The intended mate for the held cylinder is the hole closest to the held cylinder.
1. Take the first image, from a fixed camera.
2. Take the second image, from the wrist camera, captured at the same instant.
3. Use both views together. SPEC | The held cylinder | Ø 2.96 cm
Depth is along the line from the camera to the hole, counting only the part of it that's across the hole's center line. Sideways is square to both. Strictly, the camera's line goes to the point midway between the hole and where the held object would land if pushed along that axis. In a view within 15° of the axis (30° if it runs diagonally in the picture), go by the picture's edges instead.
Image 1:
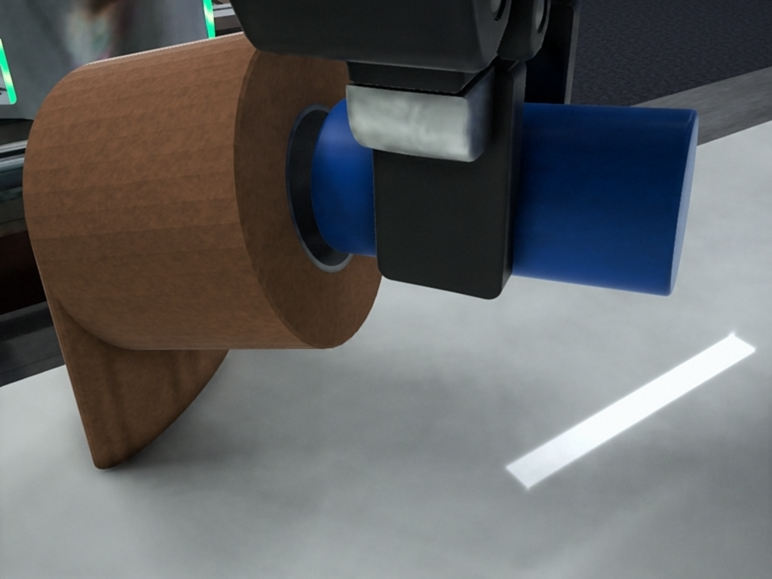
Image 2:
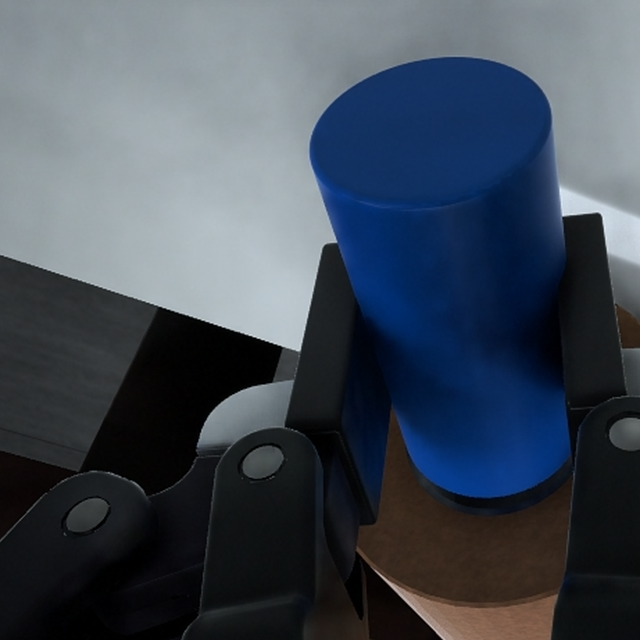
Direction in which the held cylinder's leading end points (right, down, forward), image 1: [-0.90, -0.14, 0.41]
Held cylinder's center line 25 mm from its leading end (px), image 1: [472, 186]
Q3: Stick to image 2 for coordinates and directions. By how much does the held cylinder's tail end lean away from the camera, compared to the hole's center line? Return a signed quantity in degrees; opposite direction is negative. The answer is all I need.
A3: 4.7
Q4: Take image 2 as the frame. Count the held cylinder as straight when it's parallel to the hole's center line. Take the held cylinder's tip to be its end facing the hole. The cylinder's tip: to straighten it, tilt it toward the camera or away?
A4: Away, by 4.7°.
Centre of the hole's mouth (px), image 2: [496, 425]
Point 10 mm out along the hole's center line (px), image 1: [374, 184]
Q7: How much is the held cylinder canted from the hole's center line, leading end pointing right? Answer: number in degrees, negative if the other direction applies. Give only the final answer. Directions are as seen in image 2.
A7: -9.1
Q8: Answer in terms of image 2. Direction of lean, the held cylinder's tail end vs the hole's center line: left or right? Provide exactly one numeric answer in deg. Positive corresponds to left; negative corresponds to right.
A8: -9.1
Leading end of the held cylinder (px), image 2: [493, 423]
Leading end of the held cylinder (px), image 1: [348, 175]
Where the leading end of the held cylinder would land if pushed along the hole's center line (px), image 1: [323, 178]
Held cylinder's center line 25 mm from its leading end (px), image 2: [471, 322]
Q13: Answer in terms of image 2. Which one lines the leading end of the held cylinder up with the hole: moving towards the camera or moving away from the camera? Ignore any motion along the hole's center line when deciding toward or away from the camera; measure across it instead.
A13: Away
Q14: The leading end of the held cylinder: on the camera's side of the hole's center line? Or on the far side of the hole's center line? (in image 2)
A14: Camera's side
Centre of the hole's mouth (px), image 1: [328, 188]
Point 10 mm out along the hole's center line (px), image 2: [482, 397]
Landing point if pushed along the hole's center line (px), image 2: [500, 437]
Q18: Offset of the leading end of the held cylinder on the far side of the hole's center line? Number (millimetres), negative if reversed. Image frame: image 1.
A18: -1.5
